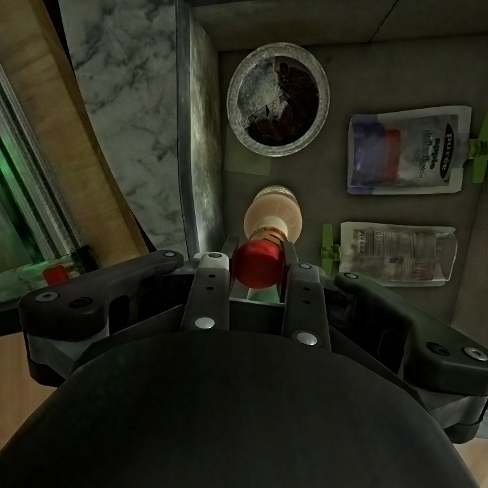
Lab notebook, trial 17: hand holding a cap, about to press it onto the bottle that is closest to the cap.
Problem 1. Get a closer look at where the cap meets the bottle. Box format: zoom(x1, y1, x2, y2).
zoom(210, 200, 310, 300)
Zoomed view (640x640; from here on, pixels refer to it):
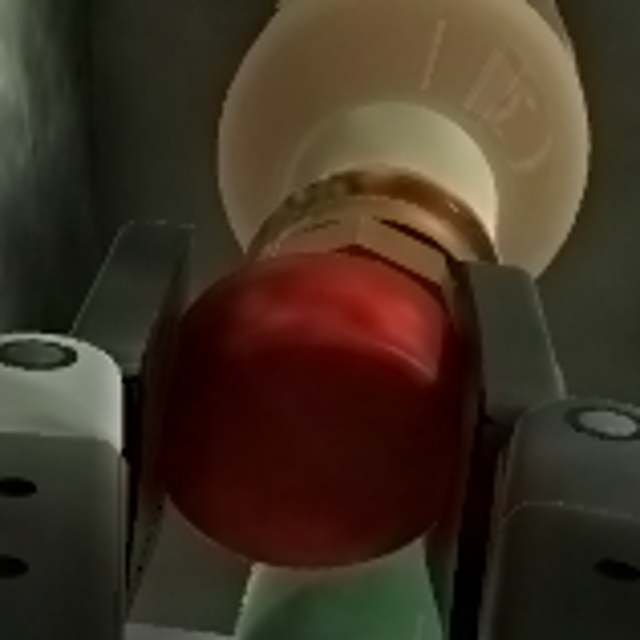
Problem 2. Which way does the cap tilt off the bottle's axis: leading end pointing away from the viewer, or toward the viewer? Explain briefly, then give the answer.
If it were straight, the cap would be seen about 21° from end-on
It's seen about 34° from end-on
Its tail end leans 34 - 21 = 13° away from the viewer, so its leading end points toward the viewer
Answer: toward
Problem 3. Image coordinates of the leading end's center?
(313, 371)
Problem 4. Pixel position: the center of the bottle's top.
(347, 359)
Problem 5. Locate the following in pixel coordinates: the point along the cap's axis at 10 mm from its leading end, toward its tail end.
(302, 439)
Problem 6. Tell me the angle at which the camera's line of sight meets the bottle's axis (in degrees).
20°
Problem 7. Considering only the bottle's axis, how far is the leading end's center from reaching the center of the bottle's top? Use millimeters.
4.9 mm
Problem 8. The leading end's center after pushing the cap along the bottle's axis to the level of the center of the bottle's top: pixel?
(318, 352)
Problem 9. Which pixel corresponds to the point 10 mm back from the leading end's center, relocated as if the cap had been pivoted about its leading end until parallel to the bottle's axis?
(302, 413)
